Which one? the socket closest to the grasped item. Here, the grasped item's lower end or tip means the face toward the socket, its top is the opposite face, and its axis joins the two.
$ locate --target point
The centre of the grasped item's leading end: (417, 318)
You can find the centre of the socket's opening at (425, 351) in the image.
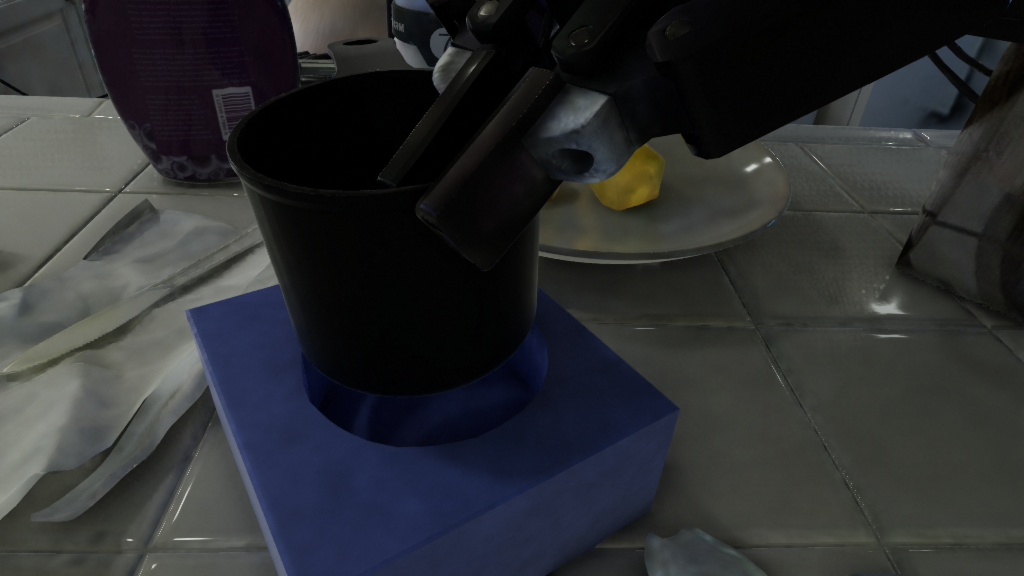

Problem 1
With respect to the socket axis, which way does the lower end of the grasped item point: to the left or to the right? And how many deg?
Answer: right, 3°
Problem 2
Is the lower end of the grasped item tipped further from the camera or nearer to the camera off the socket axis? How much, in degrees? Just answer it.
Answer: further, 1°
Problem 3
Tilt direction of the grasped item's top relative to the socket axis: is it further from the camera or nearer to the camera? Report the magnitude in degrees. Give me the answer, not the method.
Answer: nearer, 1°
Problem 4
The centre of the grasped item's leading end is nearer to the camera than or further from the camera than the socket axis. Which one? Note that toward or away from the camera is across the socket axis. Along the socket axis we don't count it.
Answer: further
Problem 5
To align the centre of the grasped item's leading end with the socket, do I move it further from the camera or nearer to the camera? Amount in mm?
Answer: nearer, 5.1 mm
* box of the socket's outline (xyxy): [301, 281, 547, 447]
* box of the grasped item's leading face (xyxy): [302, 255, 529, 401]
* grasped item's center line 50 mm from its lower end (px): (398, 165)
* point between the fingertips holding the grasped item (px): (432, 229)
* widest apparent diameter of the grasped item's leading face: 228 px
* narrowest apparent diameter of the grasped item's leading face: 143 px
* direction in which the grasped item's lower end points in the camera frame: [0.01, 0.80, 0.60]
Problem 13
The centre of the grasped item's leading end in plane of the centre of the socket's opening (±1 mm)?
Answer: no
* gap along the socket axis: 8.9 mm
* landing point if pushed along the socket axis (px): (418, 340)
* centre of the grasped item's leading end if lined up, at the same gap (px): (424, 328)
